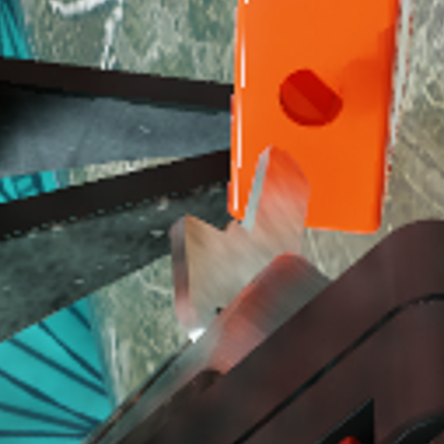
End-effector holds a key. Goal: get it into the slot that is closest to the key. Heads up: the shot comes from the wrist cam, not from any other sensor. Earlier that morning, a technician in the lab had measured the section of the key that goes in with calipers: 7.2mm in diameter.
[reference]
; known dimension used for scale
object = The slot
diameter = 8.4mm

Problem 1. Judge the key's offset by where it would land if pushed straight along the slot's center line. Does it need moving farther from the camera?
No.
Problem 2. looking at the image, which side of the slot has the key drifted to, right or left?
left
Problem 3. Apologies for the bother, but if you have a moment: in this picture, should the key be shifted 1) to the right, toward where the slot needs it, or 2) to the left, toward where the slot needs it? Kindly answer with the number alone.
1
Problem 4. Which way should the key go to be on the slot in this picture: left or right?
right
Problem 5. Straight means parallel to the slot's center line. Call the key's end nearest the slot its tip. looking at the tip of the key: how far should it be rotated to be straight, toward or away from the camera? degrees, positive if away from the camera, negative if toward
-8°
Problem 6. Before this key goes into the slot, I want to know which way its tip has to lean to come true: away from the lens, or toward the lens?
Toward the lens
